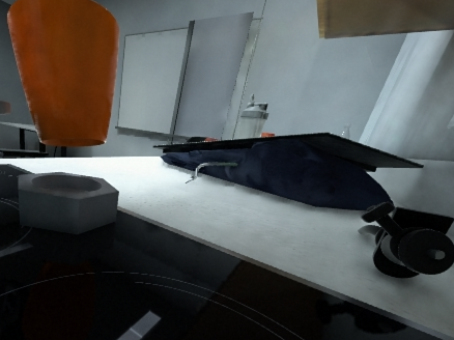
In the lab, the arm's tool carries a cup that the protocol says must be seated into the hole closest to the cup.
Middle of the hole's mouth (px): [68, 182]
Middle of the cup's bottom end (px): [74, 143]
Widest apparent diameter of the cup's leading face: 66 px
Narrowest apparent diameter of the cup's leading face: 9 px
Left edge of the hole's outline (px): [31, 179]
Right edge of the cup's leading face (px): [105, 143]
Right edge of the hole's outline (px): [101, 185]
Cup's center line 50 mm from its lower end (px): [69, 74]
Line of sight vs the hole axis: 76 degrees
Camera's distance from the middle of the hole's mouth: 21.2 cm
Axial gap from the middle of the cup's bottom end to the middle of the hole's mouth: 32.6 mm
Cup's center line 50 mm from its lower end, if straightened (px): [77, 70]
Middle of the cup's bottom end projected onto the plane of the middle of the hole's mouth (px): [72, 183]
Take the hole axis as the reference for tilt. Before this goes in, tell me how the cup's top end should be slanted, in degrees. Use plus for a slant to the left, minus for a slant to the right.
-6°
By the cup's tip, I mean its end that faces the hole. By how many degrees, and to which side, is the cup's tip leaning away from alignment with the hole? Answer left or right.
6 degrees, right
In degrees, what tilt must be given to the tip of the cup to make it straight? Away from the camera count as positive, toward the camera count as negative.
+12°
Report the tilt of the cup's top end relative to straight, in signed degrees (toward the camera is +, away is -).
-12°
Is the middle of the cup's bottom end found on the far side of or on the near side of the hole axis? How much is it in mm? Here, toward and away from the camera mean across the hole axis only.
Unclear from this view: probably between 14.0 mm to the near side and 1.0 mm to the far side. A closer look or another angle would help.
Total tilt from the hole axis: 14 degrees
